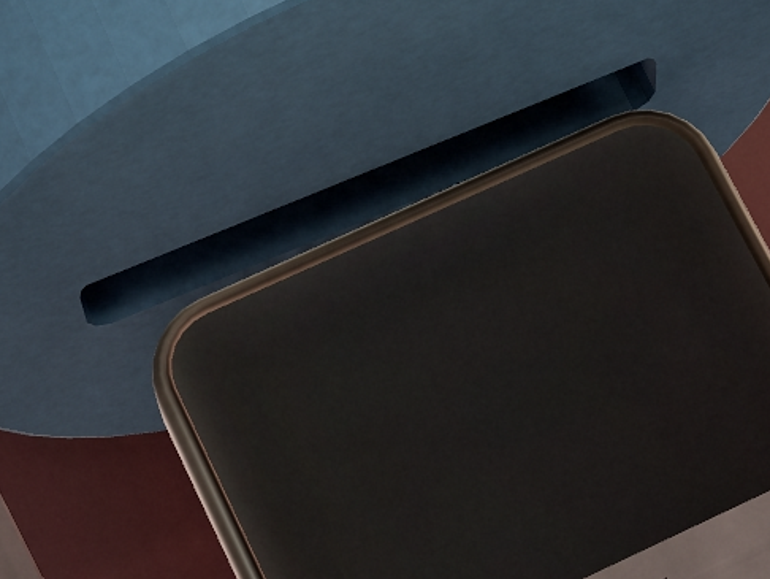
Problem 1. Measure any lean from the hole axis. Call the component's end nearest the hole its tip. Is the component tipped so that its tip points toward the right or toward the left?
Its tip points toward the left.

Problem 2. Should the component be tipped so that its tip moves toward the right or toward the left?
Its tip should move toward the right.

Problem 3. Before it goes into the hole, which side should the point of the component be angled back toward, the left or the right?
It should be angled back toward the right.

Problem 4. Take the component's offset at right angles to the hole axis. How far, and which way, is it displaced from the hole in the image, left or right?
2.8 mm right
